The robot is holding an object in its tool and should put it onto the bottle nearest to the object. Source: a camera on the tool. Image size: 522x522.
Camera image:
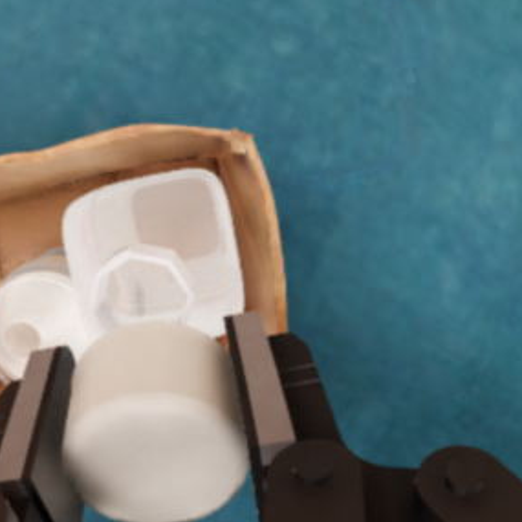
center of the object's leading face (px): (156, 391)
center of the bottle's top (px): (140, 305)
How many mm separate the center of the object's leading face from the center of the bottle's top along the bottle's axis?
Unclear from nearly end-on: about 33 to 48 mm. A look from the side would settle it.
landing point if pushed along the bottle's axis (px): (167, 338)
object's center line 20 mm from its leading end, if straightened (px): (145, 437)
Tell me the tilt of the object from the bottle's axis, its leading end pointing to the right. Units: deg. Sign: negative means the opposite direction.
-9
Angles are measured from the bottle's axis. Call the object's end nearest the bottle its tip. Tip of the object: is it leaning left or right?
Left.
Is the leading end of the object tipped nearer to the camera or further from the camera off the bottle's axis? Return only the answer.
nearer
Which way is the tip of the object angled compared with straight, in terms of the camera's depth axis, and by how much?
Toward the camera, 16°
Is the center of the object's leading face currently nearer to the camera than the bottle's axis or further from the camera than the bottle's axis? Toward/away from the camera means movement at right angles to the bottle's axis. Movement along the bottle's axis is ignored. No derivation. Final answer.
further
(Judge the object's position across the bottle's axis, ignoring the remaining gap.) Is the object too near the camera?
No
